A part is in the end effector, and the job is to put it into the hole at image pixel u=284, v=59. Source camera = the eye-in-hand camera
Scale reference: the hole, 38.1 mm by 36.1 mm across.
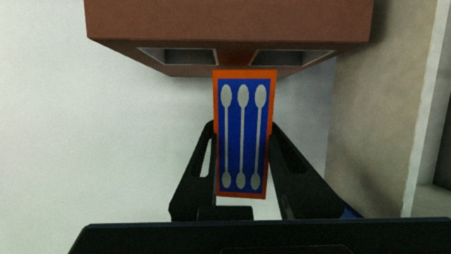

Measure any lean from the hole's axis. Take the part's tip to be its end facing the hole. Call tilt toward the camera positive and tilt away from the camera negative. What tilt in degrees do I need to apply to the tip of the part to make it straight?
-10°
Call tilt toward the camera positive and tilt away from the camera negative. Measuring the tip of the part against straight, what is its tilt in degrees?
+10°
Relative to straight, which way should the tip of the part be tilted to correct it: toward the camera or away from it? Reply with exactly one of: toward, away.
away
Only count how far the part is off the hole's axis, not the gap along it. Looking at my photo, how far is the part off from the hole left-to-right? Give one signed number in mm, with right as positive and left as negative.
-25.0 mm
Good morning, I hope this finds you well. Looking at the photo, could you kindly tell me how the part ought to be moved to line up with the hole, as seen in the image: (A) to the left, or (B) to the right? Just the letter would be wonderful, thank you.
B
